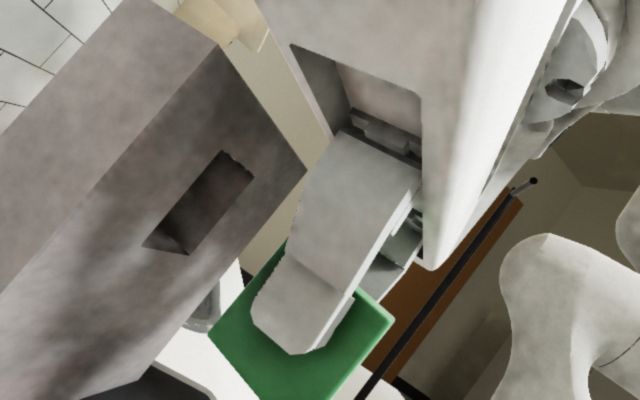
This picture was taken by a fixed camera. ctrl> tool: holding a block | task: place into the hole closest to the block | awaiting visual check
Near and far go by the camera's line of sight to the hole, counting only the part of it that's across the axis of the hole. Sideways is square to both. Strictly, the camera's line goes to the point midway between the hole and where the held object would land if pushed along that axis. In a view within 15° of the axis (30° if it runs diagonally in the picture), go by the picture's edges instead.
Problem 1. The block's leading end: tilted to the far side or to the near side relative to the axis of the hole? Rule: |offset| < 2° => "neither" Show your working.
If it were straight, the block would be seen about 73° from end-on
It's seen about 70° from end-on
Its back end leans 73 - 70 = 3° to the near side, so its leading end points to the far side
So: far side
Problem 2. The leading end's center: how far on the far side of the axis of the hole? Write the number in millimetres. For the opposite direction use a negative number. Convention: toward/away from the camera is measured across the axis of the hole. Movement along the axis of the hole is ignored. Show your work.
Leading end at (265, 285), hole at (204, 207)
Gap along the axis ≈ 33.2 mm
Pushed straight in, it lands at (199, 224)
Its miss has a component of 9.0 px to the far side
Scale that way ≈ 1.54 px/mm
Offset = 9.0 / 1.54 = 5.8 mm
So: 5.8
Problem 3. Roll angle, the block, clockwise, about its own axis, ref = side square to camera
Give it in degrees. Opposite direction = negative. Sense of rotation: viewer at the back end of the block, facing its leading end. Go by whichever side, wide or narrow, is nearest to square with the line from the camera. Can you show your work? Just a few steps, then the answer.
Across its leading end, its midline runs from (227, 331) to (303, 240)
Square to the camera, that would run from (220, 331) to (306, 243)
So it's rolled about 13° counterclockwise
So: -13
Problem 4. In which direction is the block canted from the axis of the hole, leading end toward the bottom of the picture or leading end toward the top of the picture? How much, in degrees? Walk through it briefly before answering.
Leading end at (265, 285)
30 mm back along its center line: (334, 354)
If it were straight, that would be at (337, 351)
The difference has a component of 3.8 px toward the bottom of the picture
At about 3.58 px/mm, that's 3.8 / 3.58 = 1.1 mm
Its back end leans asin(1.1 / 30) = 2° that way, so its leading end points toward the top of the picture
So: 2° up
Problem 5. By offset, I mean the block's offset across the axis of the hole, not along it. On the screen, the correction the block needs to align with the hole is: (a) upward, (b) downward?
(a) upward
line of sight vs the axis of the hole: 58°
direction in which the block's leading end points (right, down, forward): [-0.72, -0.57, 0.38]
